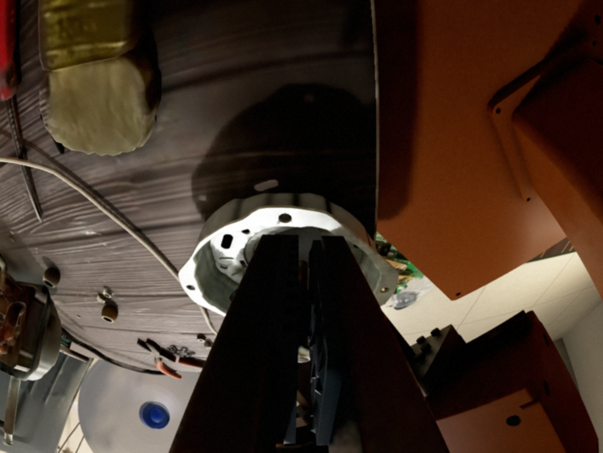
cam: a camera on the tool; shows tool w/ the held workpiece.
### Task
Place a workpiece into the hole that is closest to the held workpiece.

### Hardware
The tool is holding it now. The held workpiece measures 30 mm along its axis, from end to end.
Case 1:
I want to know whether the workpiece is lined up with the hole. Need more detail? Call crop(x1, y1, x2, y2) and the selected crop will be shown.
crop(230, 190, 400, 360)
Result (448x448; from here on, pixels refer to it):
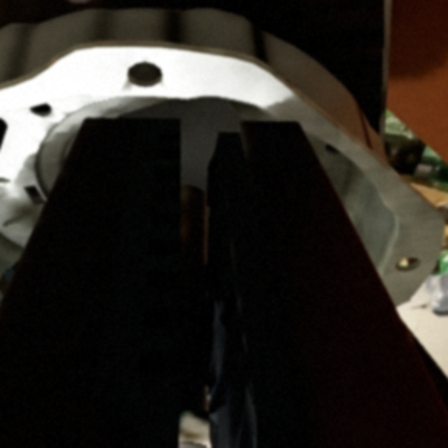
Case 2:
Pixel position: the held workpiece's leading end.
(187, 192)
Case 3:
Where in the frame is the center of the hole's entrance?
(145, 74)
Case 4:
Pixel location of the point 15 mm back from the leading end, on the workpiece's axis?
(186, 308)
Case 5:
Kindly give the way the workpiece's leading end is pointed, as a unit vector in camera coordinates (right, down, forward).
[0.01, -0.72, 0.69]
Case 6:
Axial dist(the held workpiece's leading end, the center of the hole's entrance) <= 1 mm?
No
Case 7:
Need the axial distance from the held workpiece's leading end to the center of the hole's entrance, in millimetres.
17.4
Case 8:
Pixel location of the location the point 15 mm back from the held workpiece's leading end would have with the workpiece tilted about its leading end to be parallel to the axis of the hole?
(188, 308)
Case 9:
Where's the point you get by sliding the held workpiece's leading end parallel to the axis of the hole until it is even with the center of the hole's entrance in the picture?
(186, 84)
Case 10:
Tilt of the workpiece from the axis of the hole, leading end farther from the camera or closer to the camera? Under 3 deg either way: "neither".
neither
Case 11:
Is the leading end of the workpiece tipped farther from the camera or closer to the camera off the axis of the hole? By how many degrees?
0.2 deg closer
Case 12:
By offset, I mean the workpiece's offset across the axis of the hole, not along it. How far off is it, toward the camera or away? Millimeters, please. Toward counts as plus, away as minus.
-1.7 mm
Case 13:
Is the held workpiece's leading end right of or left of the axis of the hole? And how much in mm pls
5.4 mm right
